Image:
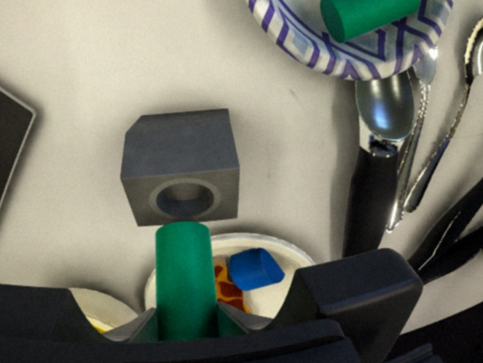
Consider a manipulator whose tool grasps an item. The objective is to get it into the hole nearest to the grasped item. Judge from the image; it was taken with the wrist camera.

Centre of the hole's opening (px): (185, 200)
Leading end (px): (182, 233)
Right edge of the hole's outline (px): (214, 199)
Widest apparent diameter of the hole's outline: 58 px
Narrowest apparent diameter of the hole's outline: 34 px
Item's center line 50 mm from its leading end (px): (187, 324)
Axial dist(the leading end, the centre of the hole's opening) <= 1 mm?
No
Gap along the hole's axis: 13.9 mm
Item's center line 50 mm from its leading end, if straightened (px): (185, 322)
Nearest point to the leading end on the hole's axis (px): (186, 222)
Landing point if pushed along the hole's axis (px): (181, 212)
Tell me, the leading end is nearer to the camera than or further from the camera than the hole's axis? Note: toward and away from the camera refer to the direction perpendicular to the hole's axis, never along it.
Further
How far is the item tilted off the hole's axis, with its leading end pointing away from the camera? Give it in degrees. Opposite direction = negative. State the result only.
-4.8
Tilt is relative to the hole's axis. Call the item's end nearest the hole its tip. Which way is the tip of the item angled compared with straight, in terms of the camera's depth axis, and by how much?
Toward the camera, 4.8°
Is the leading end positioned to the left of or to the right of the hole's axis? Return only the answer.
Left
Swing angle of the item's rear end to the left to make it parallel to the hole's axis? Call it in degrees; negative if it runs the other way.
0.9
